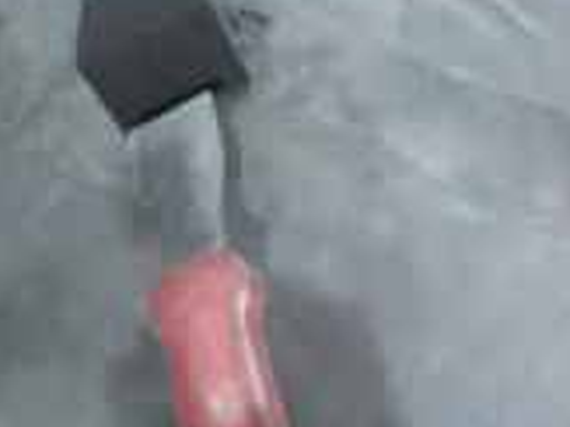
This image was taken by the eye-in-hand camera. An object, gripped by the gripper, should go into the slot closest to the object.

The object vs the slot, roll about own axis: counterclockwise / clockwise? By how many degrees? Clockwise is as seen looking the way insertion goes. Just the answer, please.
Counterclockwise, 7°

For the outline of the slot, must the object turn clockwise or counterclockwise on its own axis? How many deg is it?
Clockwise, 7°

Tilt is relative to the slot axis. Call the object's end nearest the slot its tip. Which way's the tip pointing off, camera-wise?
Toward the camera.

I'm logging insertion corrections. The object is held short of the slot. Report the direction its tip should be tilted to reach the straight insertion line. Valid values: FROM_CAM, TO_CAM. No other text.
FROM_CAM

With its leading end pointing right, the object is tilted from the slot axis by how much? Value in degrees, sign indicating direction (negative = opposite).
-2

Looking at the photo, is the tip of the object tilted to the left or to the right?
To the left.

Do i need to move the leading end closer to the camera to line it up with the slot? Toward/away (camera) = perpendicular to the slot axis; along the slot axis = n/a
No

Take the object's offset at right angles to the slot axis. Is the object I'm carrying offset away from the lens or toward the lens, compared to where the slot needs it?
It's offset toward the lens.

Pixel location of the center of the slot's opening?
[179, 101]

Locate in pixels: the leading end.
[168, 112]

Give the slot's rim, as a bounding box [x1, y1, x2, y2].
[138, 80, 221, 122]

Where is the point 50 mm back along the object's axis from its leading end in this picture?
[194, 249]

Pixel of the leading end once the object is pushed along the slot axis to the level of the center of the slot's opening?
[165, 87]

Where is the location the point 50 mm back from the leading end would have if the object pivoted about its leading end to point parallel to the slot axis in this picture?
[184, 229]
